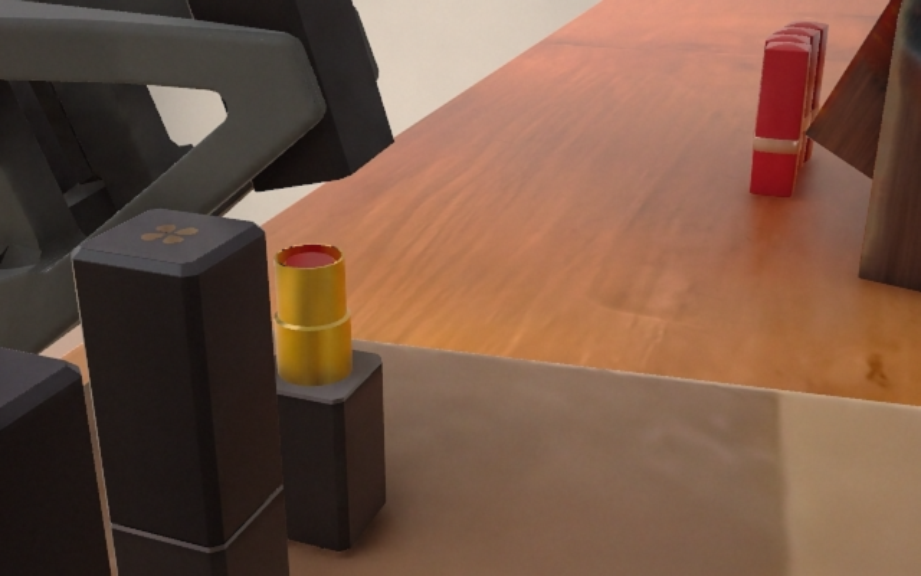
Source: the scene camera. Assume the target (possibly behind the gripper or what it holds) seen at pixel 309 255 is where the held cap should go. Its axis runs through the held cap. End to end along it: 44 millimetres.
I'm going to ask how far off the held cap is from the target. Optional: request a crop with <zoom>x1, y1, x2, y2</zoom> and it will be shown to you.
<zoom>180, 0, 530, 350</zoom>
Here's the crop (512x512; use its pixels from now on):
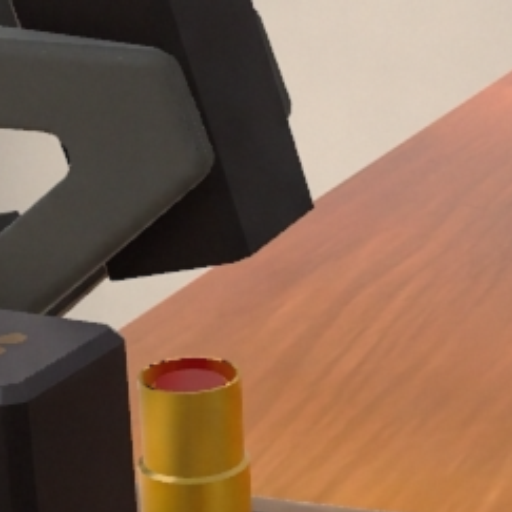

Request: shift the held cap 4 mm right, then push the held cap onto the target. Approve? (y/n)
No. That move goes the wrong way. Tilt the held cap's upper end 15° right and 3° toward the camera, pivoting on its leading end. Shift the held cap 4 mm left. Then guide it straight on.

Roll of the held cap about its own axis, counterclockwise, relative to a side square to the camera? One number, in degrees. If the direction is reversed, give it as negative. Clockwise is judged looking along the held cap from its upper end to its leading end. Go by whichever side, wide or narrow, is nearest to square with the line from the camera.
-34
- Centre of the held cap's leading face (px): (212, 242)
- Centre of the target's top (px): (189, 374)
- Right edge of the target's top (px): (241, 372)
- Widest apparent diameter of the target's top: 102 px
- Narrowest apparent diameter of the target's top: 36 px
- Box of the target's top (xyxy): [138, 356, 240, 393]
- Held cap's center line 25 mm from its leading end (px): (147, 44)
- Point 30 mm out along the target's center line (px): (176, 141)
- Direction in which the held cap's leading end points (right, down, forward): [0.27, 0.90, 0.36]
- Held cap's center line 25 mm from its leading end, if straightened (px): (203, 37)
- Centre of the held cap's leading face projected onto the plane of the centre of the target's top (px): (218, 373)
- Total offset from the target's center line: 4 mm
